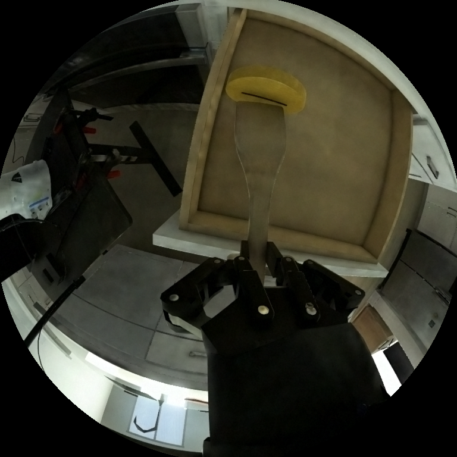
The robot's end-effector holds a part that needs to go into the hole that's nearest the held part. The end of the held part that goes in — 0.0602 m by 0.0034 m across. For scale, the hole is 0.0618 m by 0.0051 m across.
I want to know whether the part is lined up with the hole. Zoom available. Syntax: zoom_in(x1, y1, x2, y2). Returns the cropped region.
zoom_in(160, 50, 400, 290)
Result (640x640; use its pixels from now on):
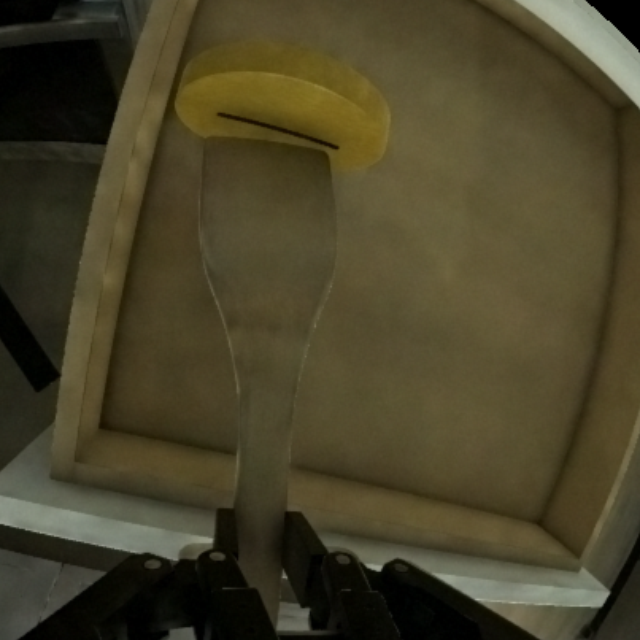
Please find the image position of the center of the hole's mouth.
(279, 129)
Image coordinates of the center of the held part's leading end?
(267, 141)
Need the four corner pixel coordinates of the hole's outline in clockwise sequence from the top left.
(216, 111), (340, 147), (337, 150), (216, 115)
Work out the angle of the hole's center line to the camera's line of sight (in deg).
64°
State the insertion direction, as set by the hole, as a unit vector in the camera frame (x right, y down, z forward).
[0.21, -0.91, -0.37]
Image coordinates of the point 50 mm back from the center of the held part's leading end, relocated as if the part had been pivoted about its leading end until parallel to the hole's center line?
(246, 232)
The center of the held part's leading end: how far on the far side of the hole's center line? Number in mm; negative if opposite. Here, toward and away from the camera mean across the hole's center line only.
-2.7
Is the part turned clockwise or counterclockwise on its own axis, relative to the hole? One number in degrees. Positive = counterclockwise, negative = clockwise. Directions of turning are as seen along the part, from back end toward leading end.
2
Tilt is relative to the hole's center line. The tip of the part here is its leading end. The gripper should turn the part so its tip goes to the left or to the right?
So the tip goes to the right.
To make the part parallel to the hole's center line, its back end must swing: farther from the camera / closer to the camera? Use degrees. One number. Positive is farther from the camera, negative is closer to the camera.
17
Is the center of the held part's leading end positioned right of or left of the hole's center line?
Left
